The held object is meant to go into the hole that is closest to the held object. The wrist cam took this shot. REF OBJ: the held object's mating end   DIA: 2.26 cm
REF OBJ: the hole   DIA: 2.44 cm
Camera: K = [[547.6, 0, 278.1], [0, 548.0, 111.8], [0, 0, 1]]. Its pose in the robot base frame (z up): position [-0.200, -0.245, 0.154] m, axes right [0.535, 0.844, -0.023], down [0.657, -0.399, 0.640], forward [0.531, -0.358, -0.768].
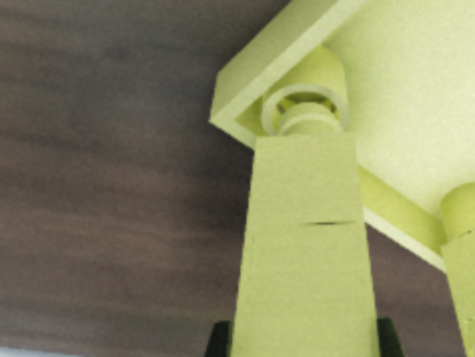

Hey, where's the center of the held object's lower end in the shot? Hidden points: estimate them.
[307, 124]
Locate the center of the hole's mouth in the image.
[305, 118]
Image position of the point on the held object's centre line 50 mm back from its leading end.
[308, 229]
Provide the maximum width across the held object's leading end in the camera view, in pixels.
57 px
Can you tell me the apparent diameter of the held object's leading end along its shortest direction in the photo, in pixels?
46 px
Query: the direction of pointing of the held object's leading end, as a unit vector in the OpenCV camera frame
[0.04, -0.57, 0.82]
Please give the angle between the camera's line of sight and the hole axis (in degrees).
40 degrees
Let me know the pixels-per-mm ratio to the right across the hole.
2.7
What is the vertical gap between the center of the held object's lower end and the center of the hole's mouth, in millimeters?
4.0 mm
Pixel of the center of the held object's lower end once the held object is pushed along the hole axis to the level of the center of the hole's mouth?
[307, 117]
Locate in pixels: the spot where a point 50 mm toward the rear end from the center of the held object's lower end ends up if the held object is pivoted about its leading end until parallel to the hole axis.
[310, 238]
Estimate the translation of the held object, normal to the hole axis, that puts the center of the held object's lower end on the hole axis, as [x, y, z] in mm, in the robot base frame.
[-0.3, -0.9, 0.0]
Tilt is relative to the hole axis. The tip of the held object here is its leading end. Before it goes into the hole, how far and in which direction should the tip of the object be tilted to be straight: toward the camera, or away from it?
5° toward the camera
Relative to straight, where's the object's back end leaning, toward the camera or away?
It's leaning toward the camera.
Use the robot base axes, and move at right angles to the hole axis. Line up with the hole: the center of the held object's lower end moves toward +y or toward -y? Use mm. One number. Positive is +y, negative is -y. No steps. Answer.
-0.9
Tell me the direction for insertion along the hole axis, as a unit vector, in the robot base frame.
[0.00, 0.00, -1.00]
